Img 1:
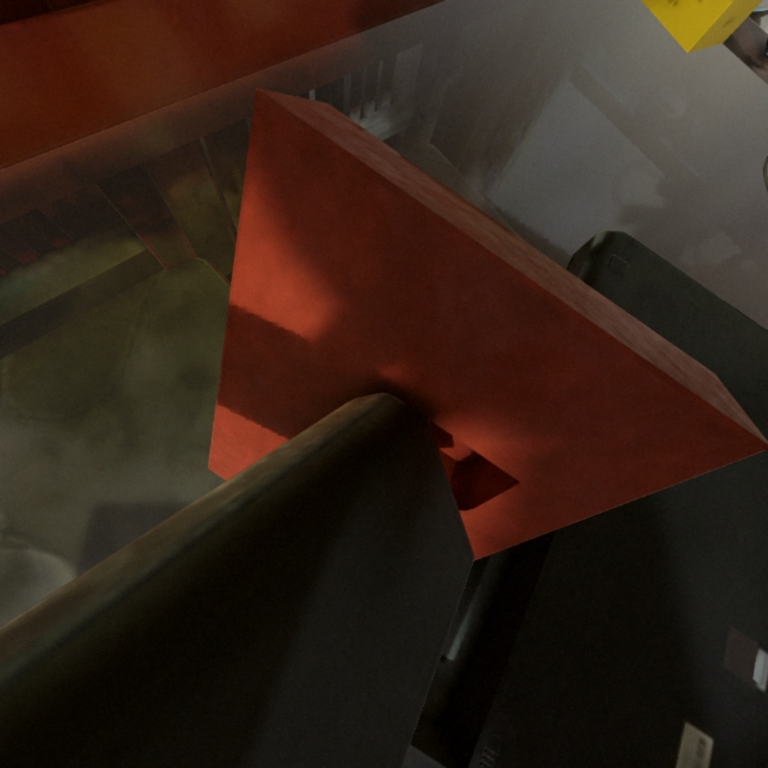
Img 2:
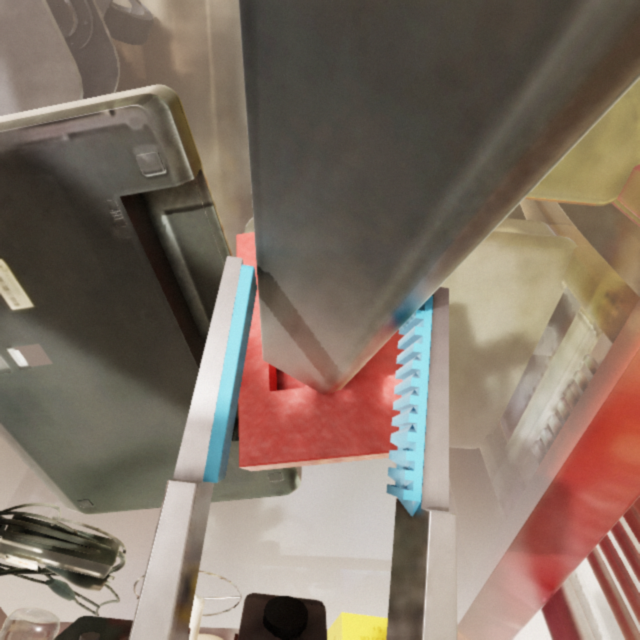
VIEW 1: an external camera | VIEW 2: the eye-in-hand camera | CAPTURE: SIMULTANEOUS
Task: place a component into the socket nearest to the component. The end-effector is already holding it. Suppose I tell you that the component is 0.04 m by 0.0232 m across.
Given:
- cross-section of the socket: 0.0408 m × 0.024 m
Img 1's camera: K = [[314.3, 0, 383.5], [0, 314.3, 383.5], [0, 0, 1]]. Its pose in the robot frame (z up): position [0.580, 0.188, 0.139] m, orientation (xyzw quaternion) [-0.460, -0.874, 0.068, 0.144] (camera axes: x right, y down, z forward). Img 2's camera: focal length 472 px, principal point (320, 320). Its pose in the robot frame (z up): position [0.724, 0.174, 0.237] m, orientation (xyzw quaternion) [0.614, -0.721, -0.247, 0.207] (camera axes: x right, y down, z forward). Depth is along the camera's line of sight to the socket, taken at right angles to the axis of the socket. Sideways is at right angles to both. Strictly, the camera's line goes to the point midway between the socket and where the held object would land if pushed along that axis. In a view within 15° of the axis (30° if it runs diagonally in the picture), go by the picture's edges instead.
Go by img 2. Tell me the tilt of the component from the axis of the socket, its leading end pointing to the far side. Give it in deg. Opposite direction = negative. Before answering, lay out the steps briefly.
Leading end at (310, 360)
50 mm back along its center line: (321, 333)
If it were straight, that would be at (289, 322)
The difference has a component of 23.2 px to the near side
At about 2.39 px/mm, that's 23.2 / 2.39 = 9.7 mm
Its back end leans asin(9.7 / 50) = 11° that way, so its leading end points to the far side
So: 11
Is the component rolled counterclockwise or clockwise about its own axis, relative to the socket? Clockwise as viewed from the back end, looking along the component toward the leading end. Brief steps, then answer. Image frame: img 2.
Across its leading end, its midline runs from (274, 340) to (346, 381)
Matched to the socket, that would run from (269, 362) to (351, 358)
So it's rolled about 34° clockwise
So: Clockwise
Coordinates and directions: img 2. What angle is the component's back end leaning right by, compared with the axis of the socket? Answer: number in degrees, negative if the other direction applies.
10
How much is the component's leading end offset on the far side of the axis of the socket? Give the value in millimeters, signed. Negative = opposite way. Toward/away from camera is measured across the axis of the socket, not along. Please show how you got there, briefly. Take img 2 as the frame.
Img 2: leading end at (310, 360), socket at (308, 363)
Img 1: leading end at (401, 476), socket at (418, 455)
Let g be the gap along the axis, d the offset away from img 2's camera, and s the offset to the right in img 2
s ≈ 1.7 mm
In img 2 it looks 0.8 mm out along the axis: 0.33 g + 0.94 d - 0.01 s = 0.8
In img 1 it looks 5.7 mm out along the axis: 0.77 g + 0.64 d + 0.07 s = 5.7
Solving: g = 9.2 mm, d = -2.4 mm
So: -2.4
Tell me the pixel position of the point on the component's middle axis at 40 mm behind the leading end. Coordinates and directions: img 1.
(251, 663)
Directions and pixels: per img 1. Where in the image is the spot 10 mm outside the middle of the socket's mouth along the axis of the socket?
(406, 487)
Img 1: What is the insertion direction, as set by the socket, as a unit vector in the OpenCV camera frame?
[0.37, -0.55, 0.75]
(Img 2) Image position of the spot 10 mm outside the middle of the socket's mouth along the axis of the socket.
(304, 357)
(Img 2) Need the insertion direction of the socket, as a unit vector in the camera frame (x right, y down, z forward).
[0.14, 0.37, 0.92]
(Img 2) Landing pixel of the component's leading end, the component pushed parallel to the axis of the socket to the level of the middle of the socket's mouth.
(313, 365)
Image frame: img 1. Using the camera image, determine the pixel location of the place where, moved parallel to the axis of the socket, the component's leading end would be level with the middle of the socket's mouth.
(413, 447)
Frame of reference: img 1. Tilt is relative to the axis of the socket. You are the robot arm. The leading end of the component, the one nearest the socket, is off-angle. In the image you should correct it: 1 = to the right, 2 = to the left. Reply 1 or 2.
2
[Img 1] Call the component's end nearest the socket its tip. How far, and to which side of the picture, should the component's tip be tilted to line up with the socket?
11° to the left
